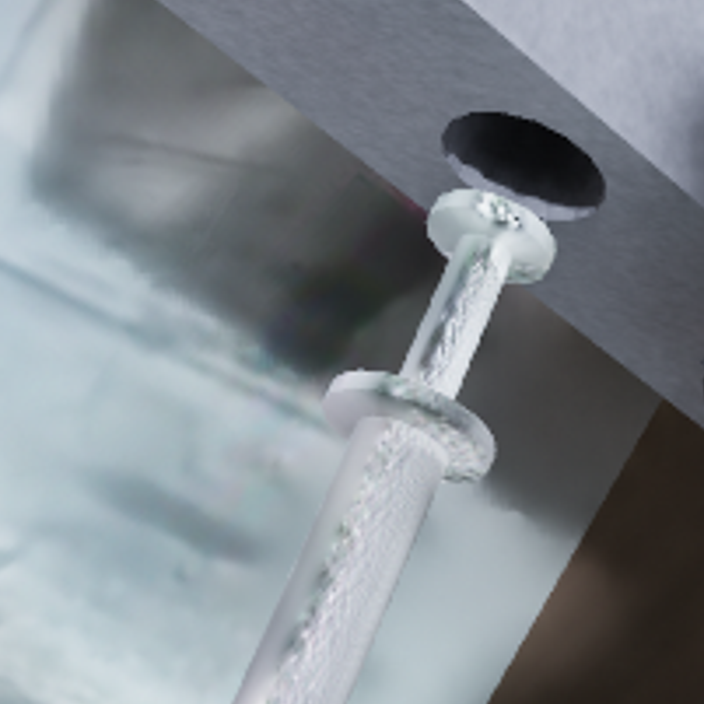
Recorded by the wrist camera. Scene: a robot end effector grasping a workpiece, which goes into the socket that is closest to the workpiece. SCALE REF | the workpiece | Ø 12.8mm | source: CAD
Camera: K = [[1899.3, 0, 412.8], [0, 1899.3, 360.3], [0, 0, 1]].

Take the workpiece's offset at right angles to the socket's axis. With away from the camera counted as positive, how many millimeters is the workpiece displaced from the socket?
-3.9 mm
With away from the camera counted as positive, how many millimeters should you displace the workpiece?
3.9 mm
